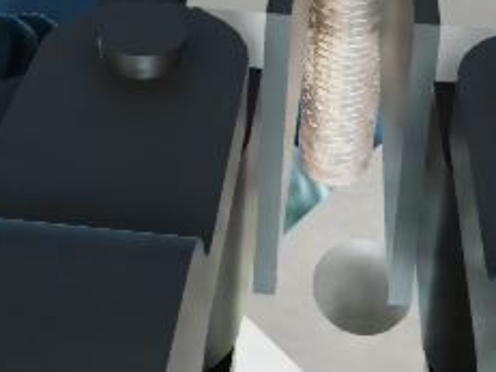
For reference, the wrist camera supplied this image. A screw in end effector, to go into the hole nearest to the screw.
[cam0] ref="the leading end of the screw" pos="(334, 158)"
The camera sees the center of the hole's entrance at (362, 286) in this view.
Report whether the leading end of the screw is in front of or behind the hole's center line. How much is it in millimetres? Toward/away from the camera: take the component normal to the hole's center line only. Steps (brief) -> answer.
Leading end at (334, 158), hole at (362, 286)
Gap along the axis ≈ 23.8 mm
Pushed straight in, it lands at (322, 266)
Its miss has a component of 12.5 px away from the viewer
Scale that way ≈ 7.91 px/mm
Offset = 12.5 / 7.91 = 1.6 mm
So: behind, 1.6 mm
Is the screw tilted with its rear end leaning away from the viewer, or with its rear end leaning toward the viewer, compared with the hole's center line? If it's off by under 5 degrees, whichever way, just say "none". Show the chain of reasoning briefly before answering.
If it were straight, the screw would be seen about 32° from end-on
It's seen about 32° from end-on
Its rear end leans 32 - 32 = 0°
So: none
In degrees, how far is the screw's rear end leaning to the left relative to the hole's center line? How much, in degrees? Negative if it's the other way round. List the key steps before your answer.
Leading end at (334, 158)
20 mm back along its center line: (344, 45)
If it were straight, that would be at (346, 46)
The difference has a component of 1.9 px to the left
At about 10.4 px/mm, that's 1.9 / 10.4 = 0.2 mm
Its rear end leans asin(0.2 / 20) = 1° that way, so its leading end points to the right
So: +1
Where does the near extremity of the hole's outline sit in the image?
(357, 335)
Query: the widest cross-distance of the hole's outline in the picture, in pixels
103 px
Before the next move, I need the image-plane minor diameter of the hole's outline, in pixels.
95 px
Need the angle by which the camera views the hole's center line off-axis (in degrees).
27 degrees
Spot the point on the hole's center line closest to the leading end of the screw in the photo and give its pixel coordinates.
(379, 179)
